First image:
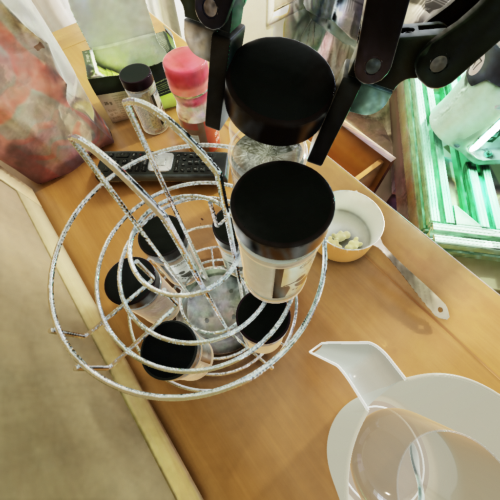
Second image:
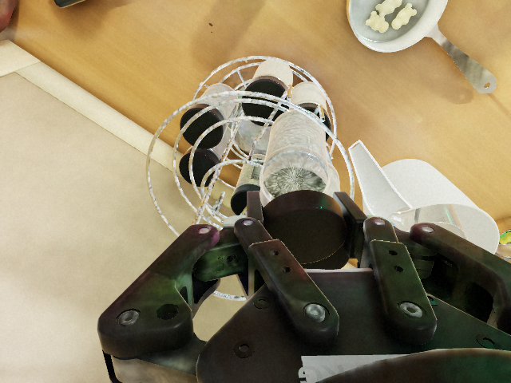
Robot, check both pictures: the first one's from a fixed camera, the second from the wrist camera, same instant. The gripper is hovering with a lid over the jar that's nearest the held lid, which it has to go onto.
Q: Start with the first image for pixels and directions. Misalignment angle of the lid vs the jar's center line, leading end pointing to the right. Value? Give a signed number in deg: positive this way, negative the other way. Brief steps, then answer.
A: Leading end at (276, 102)
10 mm back along its center line: (280, 83)
If it were straight, that would be at (277, 80)
The difference has a component of 3.4 px to the right
At about 2.47 px/mm, that's 3.4 / 2.47 = 1.4 mm
Its tail end leans asin(1.4 / 10) = 8° that way, so its leading end points to the left
Answer: -8
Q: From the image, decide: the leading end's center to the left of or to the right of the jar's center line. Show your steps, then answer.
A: Leading end at (276, 102), jar at (267, 148)
Gap along the axis ≈ 30.6 mm
Pushed straight on, it lands at (273, 154)
Its miss has a component of 5.9 px to the right
Scale that way ≈ 1.85 px/mm
Offset = 5.9 / 1.85 = 3.2 mm
Answer: Right
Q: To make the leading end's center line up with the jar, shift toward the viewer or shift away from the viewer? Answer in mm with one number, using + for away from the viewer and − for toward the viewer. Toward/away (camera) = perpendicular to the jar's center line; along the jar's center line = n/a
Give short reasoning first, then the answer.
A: The first image: leading end at (276, 102), jar at (267, 148)
The second image: leading end at (299, 220), jar at (294, 183)
Let g be the gap along the axis, d the offset away from the first image's camera, and s the offset to the right in the first image
s ≈ 3.2 mm
In the first image it looks 18.6 mm out along the axis: 0.71 g + 0.71 d - 0.01 s = 18.6
In the second image it looks 19.8 mm out along the axis: 0.55 g - 0.82 d - 0.16 s = 19.8
Solving: g = 30.5 mm, d = -4.3 mm
Answer: 4.3
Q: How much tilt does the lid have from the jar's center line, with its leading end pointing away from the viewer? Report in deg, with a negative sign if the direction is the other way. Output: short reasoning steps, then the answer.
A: If it were straight, the lid would be seen about 53° from end-on
It's seen about 45° from end-on
Its tail end leans 53 - 45 = 8° toward the viewer, so its leading end points away from the viewer
Answer: 8
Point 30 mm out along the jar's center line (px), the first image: (269, 97)
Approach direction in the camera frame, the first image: [0.04, 0.43, 0.90]
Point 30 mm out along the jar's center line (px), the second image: (292, 214)
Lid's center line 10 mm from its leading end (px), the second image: (302, 235)
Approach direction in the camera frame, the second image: [0.14, -0.57, 0.81]
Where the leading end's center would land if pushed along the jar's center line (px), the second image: (300, 188)
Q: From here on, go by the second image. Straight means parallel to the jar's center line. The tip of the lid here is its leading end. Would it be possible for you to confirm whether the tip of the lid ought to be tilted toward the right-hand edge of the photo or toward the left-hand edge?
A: It ought to be tilted toward the right-hand edge.
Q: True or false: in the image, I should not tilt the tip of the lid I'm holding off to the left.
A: True
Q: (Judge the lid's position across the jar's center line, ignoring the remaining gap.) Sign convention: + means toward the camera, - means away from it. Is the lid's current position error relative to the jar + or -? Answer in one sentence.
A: The error is -.
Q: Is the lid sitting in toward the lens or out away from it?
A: out
